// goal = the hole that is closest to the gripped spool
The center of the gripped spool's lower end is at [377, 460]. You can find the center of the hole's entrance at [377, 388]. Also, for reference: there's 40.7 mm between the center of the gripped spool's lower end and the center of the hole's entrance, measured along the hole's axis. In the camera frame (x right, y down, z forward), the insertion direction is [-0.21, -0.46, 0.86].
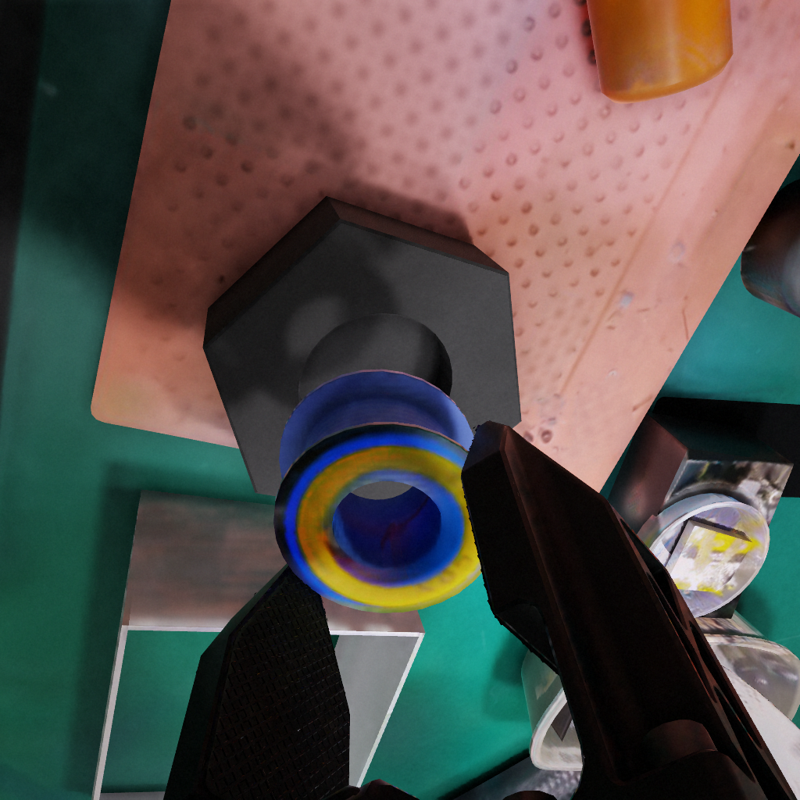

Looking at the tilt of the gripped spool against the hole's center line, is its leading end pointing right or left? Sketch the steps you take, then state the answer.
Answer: Leading end at [377, 460]
20 mm back along its center line: [373, 517]
If it were straight, that would be at [397, 517]
The difference has a component of 22.5 px left
At about 5.26 px/mm, that's 22.5 / 5.26 = 4.3 mm
Its tail end leans asin(4.3 / 20) = 12° that way, so its leading end points right
Answer: Right

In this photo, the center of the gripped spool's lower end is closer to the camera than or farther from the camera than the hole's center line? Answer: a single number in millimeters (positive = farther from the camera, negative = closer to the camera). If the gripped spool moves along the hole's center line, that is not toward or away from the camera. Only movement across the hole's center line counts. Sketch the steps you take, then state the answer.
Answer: Leading end at [377, 460], hole at [377, 388]
Gap along the axis ≈ 40.7 mm
Pushed straight in, it lands at [350, 378]
Its miss has a component of 18.5 px closer to the camera
Scale that way ≈ 3.2 px/mm
Offset = 18.5 / 3.2 = 5.8 mm
Answer: -5.8

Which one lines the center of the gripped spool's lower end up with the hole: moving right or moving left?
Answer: Right

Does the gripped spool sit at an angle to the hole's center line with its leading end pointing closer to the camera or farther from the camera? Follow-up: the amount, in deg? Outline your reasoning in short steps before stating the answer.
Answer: Leading end at [377, 460]
20 mm back along its center line: [373, 517]
If it were straight, that would be at [397, 517]
The difference has a component of 6.5 px closer to the camera
At about 4.08 px/mm, that's 6.5 / 4.08 = 1.6 mm
Its tail end leans asin(1.6 / 20) = 5° that way, so its leading end points farther from the camera
Answer: 5° farther
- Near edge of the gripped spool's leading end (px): [345, 372]
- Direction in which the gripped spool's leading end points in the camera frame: [0.01, -0.46, 0.89]
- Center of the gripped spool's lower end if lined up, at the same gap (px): [410, 470]
